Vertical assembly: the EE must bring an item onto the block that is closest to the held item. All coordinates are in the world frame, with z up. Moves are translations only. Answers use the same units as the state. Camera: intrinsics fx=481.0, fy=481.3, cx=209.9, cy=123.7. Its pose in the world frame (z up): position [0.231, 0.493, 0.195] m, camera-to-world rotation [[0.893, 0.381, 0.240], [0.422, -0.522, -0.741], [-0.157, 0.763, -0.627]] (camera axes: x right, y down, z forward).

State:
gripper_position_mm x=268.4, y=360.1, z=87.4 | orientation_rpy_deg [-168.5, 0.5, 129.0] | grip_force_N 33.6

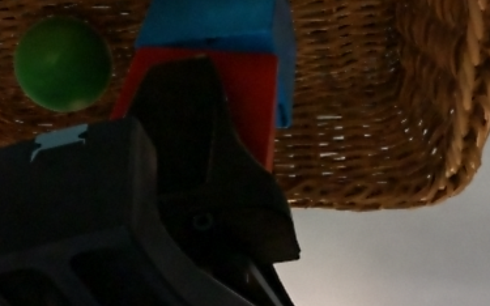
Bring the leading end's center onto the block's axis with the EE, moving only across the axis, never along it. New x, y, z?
x=268.7, y=363.4, z=87.4
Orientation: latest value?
[-168.5, 0.5, 129.0]
